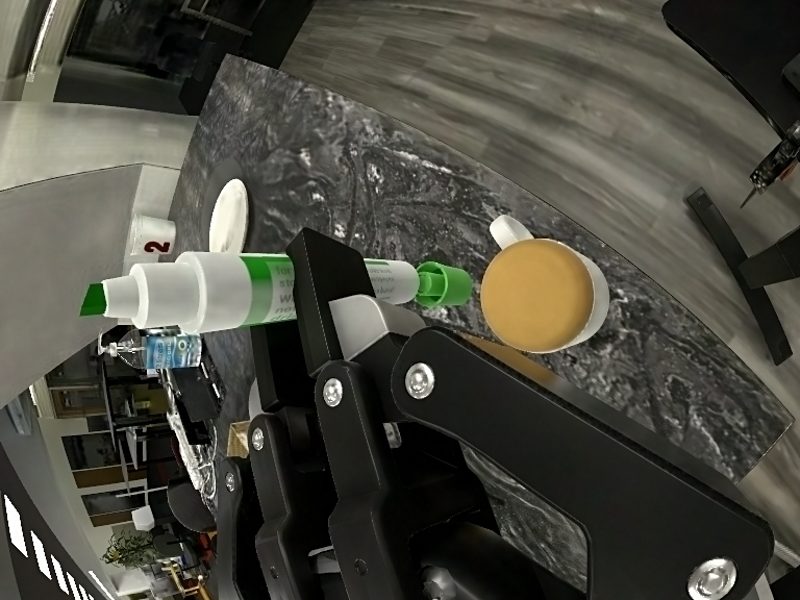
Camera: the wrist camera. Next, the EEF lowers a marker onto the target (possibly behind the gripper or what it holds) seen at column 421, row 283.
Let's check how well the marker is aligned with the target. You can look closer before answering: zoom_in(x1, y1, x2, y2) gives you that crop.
zoom_in(360, 230, 470, 340)
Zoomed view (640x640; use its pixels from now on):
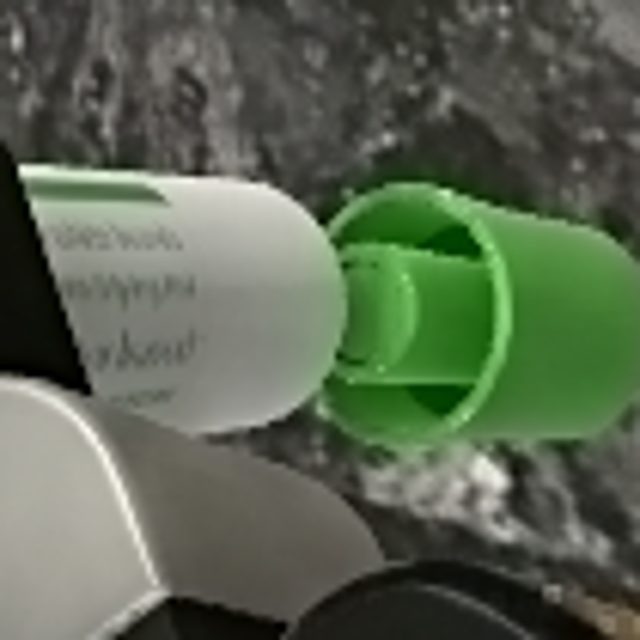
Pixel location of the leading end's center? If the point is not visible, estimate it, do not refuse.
[238, 304]
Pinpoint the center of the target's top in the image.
[357, 311]
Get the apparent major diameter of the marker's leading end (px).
246 px
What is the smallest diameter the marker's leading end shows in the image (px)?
216 px
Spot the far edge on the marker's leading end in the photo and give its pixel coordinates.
[132, 296]
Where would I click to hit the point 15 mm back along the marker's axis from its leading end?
[125, 309]
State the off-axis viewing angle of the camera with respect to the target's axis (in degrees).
37 degrees
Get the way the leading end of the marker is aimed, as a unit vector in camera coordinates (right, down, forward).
[0.47, -0.06, 0.88]
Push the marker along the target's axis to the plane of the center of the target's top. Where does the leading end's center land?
[278, 307]
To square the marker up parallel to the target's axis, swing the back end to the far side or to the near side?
far side
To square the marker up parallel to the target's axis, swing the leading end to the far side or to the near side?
near side
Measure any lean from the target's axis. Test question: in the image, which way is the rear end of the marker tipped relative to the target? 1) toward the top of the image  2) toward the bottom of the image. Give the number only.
2
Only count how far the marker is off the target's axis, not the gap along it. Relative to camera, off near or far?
Far
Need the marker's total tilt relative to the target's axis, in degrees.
12 degrees
